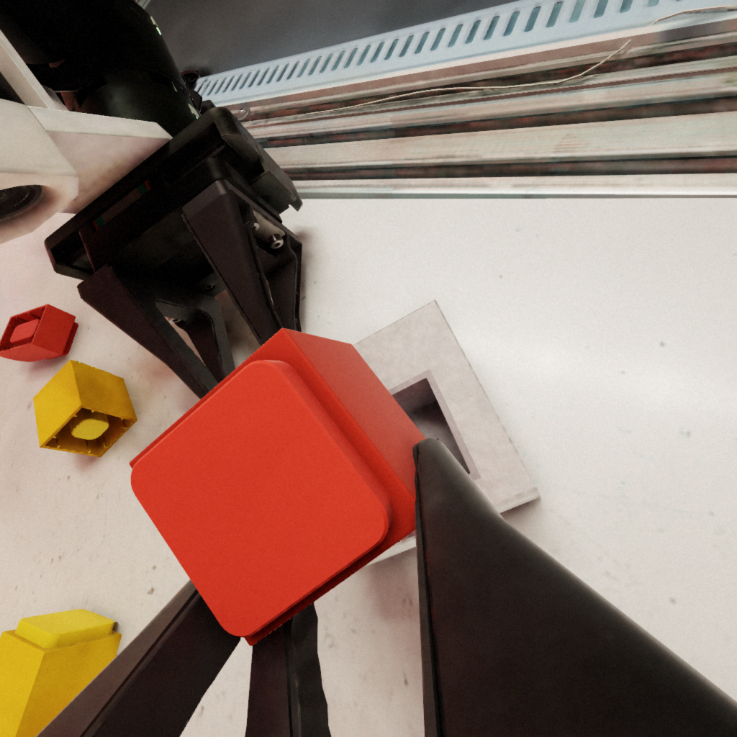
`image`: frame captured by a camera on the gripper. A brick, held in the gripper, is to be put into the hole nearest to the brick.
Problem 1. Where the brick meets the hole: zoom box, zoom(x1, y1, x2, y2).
zoom(170, 240, 550, 620)
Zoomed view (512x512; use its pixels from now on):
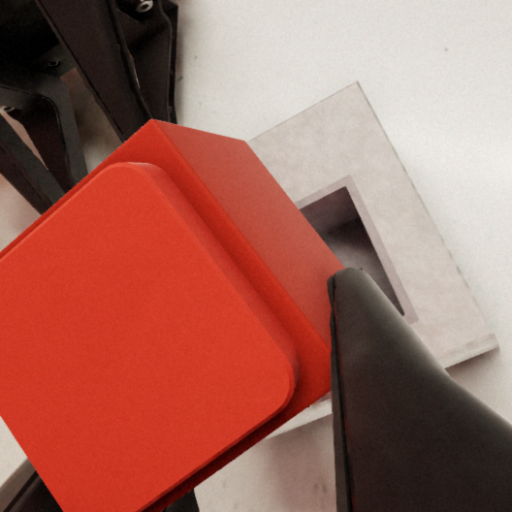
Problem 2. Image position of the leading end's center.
[230, 267]
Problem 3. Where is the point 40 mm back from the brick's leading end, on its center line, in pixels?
[121, 342]
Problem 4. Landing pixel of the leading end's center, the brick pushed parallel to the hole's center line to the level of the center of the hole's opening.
[300, 297]
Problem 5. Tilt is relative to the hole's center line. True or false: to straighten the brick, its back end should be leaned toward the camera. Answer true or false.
false
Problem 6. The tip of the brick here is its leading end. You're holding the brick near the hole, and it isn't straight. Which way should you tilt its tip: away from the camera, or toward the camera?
toward
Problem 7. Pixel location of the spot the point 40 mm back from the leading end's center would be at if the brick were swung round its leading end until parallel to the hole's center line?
[59, 192]
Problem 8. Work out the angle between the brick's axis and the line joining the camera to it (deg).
18.8°
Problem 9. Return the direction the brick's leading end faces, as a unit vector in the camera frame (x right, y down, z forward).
[0.20, -0.01, 0.98]
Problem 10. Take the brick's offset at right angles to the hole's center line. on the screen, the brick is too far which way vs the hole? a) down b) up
a
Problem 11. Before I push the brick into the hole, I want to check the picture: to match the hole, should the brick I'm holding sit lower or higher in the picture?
higher
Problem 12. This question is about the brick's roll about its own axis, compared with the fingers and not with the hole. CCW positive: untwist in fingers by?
-12.6°
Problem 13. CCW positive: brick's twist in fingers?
+12.6°
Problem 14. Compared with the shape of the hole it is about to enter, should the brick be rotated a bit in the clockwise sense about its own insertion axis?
Yes
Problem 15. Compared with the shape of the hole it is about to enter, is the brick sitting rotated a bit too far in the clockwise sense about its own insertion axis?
No
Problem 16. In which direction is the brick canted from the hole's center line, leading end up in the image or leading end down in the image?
up
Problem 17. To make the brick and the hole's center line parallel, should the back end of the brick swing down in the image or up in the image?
up
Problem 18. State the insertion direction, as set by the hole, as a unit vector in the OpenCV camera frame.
[0.41, 0.36, 0.84]
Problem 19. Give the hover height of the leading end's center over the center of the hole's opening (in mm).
34.0 mm
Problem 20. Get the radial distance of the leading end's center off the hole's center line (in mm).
5.4 mm
